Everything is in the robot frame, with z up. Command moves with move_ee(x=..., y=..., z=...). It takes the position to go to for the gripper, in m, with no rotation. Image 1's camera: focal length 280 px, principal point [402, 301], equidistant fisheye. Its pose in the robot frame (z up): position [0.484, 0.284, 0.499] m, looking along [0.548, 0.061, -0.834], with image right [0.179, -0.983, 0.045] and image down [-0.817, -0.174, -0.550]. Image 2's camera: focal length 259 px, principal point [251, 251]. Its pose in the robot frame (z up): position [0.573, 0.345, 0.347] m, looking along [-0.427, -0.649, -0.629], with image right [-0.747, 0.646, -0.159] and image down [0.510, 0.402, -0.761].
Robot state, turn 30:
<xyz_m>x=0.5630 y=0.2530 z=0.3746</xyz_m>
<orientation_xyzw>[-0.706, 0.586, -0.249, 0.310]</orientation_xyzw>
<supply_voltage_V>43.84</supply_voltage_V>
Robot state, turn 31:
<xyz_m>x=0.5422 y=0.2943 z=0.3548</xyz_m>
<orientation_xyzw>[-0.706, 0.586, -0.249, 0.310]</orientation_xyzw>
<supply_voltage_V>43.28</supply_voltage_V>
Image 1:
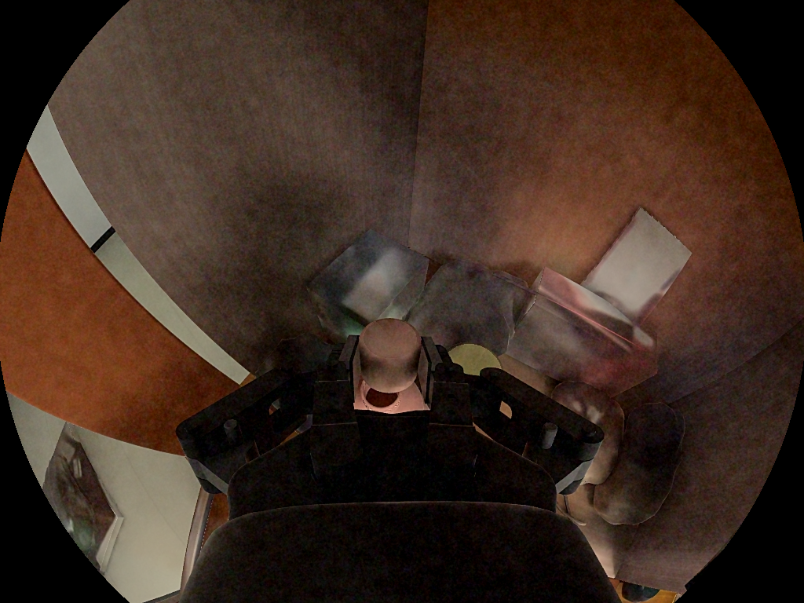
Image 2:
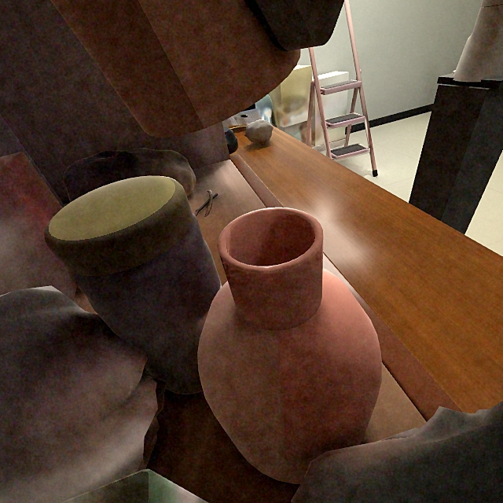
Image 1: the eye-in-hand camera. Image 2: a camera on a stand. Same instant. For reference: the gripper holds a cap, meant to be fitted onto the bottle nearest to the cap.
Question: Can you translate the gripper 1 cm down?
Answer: move_ee(x=0.5422, y=0.2943, z=0.3448)

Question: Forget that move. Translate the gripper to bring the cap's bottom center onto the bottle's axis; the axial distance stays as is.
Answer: move_ee(x=0.5383, y=0.2992, z=0.3548)

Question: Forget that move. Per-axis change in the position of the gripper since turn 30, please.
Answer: x=-0.0208 y=0.0413 z=-0.0198
